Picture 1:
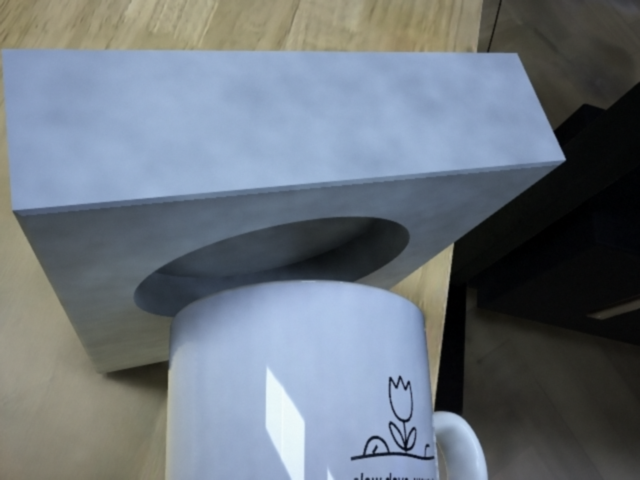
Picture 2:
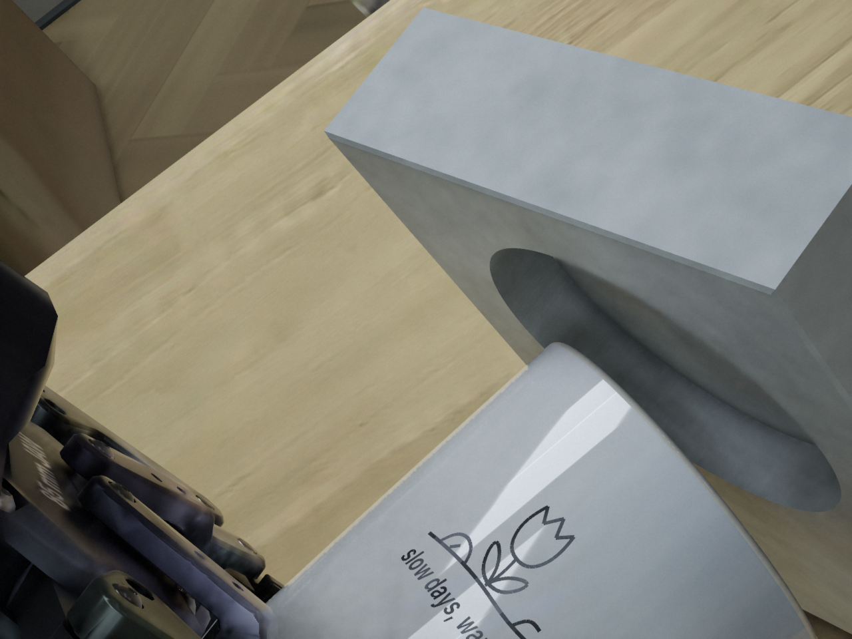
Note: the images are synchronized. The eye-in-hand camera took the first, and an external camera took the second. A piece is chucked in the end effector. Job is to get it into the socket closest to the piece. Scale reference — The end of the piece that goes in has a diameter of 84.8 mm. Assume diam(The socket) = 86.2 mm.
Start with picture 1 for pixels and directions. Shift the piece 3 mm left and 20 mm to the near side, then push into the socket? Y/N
No. Swing the piece's tail end 11 degrees right and 10 degrees to the far side, pivoting on its leading end. Then make that move, and push it straight in.
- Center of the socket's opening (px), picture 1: [277, 275]
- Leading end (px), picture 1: [298, 329]
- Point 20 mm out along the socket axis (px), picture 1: [292, 337]
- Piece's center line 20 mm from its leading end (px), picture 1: [300, 388]
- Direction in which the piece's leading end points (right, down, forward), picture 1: [-0.05, -0.87, 0.49]
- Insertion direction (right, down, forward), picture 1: [-0.25, -0.91, 0.32]
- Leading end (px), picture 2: [685, 499]
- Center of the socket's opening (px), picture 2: [659, 382]
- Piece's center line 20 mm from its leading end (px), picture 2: [610, 561]
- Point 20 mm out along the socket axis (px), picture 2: [603, 460]
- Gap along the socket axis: 15 mm
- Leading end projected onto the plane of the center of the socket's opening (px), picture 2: [726, 442]
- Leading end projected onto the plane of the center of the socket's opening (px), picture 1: [288, 288]

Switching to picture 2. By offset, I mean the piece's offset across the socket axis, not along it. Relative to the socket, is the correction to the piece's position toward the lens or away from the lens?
Toward the lens

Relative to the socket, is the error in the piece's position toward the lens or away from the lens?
Away from the lens
